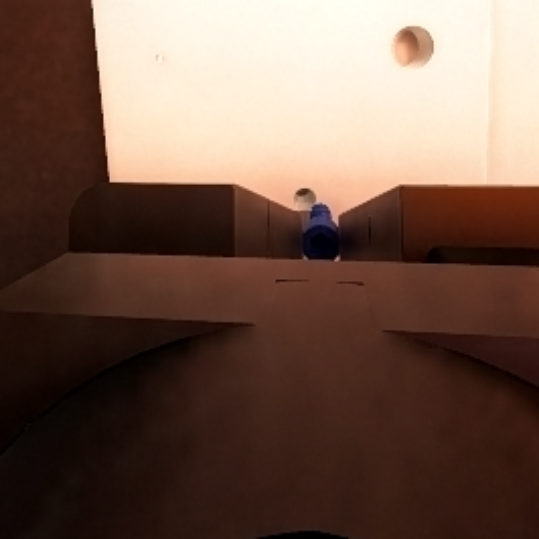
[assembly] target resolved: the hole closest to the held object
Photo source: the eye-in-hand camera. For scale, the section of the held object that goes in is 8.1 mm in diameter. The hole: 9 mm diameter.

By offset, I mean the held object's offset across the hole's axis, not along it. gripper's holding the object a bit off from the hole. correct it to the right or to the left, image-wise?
to the left
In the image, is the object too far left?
No
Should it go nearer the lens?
Yes
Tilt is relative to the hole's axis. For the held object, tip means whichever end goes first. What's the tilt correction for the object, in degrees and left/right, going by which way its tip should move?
7° left
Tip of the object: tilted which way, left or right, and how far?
7° to the right
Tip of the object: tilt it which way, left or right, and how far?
7° to the left
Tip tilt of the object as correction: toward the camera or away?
As correction, the tip should be tilted 9° toward the camera.
